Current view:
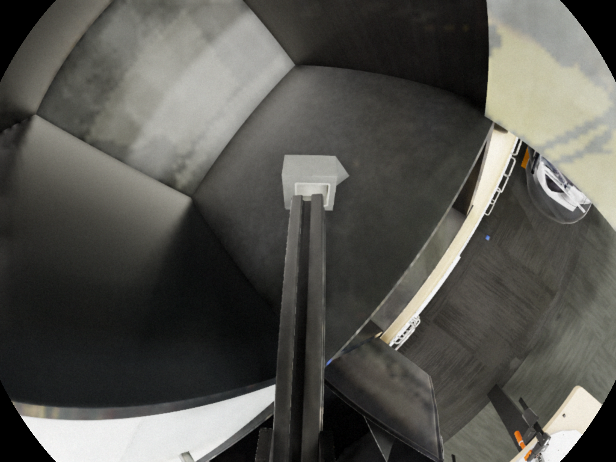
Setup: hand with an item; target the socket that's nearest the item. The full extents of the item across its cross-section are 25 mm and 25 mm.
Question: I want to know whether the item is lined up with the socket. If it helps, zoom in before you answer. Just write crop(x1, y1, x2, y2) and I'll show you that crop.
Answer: crop(210, 100, 400, 290)
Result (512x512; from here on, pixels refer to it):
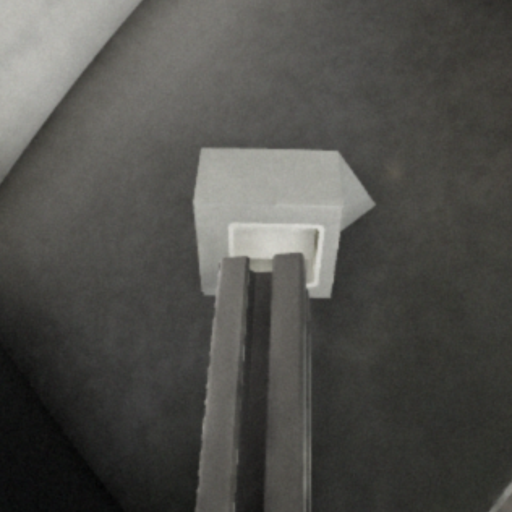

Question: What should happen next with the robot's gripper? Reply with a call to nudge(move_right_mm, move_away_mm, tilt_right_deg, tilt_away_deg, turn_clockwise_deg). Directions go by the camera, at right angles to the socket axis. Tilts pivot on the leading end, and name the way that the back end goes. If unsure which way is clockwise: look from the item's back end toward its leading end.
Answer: nudge(2.8, 17.6, 1, 0, 8)

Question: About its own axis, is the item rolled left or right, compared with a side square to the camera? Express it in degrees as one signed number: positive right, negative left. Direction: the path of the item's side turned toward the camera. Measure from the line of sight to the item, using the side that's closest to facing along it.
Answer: -9
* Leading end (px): [266, 282]
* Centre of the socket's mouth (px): [275, 256]
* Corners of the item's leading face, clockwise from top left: [218, 257], [303, 252], [310, 306], [233, 310]
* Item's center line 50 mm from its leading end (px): [260, 428]
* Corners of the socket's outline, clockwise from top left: [233, 226], [319, 228], [313, 284], [235, 282]
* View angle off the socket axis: 47°
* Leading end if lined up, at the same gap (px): [274, 317]
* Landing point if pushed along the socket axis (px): [267, 220]
